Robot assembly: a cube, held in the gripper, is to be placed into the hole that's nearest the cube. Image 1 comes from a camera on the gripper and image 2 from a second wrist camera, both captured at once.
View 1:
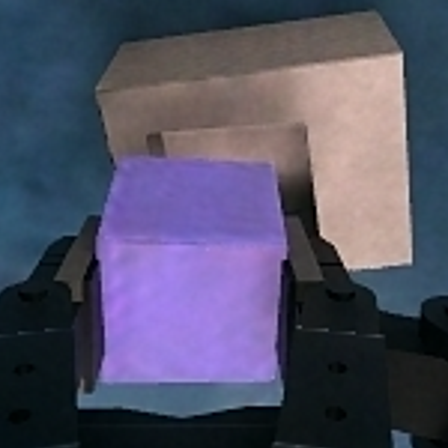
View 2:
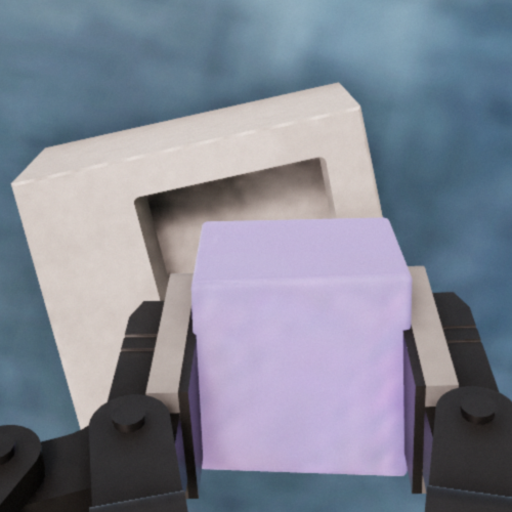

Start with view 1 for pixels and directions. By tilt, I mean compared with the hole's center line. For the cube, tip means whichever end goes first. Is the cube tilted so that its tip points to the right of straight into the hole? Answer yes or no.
no
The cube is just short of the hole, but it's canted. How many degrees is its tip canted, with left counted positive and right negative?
+4°
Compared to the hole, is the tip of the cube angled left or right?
Left.
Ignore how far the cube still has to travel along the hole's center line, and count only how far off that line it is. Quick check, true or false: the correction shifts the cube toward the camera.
False
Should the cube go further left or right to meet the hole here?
right
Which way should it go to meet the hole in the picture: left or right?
Right
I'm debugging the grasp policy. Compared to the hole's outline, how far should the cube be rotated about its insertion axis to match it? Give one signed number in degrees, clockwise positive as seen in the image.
-10°
